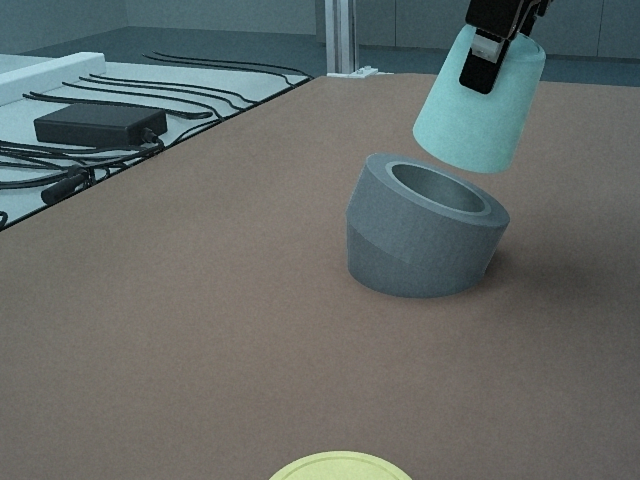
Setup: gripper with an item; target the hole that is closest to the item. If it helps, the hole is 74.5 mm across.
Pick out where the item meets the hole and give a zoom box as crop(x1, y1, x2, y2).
crop(330, 50, 520, 240)
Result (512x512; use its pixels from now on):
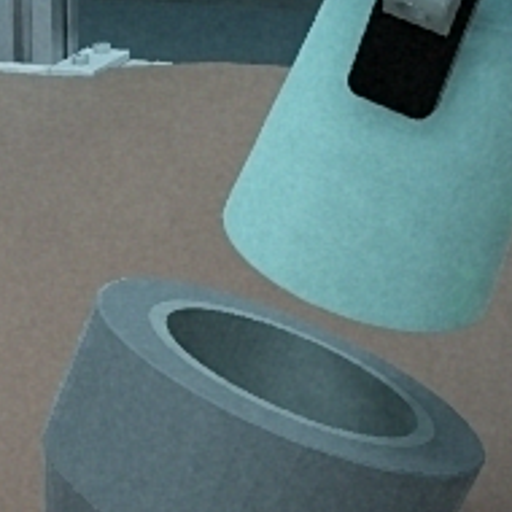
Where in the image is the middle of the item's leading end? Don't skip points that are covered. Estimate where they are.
[356, 254]
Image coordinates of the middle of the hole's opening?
[291, 370]
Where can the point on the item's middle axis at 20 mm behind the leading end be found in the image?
[383, 188]
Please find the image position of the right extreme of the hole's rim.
[418, 426]
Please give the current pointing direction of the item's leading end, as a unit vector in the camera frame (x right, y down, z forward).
[-0.24, 0.78, 0.57]
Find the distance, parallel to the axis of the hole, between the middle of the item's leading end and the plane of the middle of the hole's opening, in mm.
37.0 mm
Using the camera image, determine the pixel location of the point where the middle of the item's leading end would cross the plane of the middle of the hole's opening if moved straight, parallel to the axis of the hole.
[299, 378]
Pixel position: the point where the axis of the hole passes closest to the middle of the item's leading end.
[348, 247]
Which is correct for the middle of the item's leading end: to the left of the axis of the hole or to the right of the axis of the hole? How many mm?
2.7 mm right
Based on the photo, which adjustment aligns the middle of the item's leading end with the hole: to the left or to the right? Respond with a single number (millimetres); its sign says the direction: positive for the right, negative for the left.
-2.7
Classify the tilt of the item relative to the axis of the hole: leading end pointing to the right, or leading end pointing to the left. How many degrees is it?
2° right
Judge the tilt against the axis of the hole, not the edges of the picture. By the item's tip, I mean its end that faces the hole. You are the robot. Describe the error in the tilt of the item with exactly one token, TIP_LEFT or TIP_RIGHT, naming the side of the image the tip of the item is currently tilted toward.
TIP_RIGHT
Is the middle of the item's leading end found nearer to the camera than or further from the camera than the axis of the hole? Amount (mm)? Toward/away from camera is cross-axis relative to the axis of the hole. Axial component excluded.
Unclear from this view: somewhere between 12.0 mm nearer and 0.0 mm. I'd look again from closer, or from another side.
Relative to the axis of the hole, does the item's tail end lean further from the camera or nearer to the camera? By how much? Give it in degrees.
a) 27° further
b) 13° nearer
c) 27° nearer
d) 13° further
b
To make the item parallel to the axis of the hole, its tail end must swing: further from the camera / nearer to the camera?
further
